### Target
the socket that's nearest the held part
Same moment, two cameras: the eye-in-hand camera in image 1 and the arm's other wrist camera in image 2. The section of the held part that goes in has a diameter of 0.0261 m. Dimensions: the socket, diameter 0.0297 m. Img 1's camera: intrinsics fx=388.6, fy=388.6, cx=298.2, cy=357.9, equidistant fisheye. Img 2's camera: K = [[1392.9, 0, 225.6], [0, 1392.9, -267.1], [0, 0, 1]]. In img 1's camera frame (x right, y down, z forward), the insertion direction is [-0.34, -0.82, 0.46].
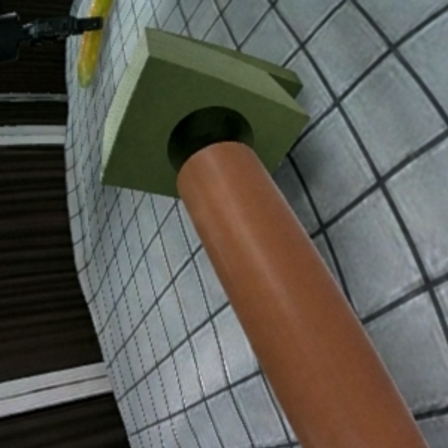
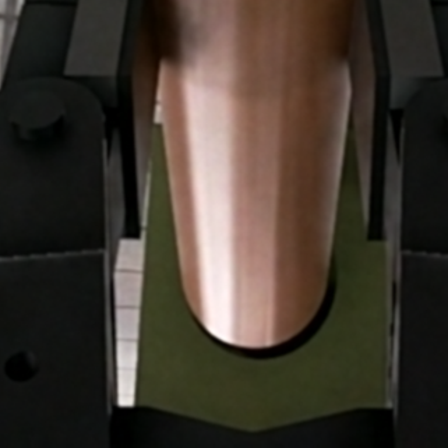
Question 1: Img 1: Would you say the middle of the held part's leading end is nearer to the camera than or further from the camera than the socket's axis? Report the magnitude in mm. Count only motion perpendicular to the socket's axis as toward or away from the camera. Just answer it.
further, 0.3 mm
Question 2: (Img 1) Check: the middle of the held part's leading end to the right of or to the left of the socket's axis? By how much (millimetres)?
left, 1.6 mm
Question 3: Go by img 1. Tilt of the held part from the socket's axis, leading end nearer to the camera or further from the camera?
nearer
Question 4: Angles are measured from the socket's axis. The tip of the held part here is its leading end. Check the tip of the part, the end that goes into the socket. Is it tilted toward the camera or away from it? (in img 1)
Toward the camera
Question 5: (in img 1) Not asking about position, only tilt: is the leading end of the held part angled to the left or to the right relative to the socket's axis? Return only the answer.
left
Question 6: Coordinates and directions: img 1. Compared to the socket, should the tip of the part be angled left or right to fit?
Right.
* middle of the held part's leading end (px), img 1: (216, 173)
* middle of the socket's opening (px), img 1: (211, 145)
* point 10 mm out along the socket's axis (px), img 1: (216, 159)
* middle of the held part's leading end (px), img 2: (254, 272)
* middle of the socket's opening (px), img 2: (259, 274)
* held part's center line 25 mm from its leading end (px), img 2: (255, 223)
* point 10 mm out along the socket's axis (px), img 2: (252, 270)
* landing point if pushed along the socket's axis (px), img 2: (265, 280)
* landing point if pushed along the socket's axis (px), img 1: (206, 148)
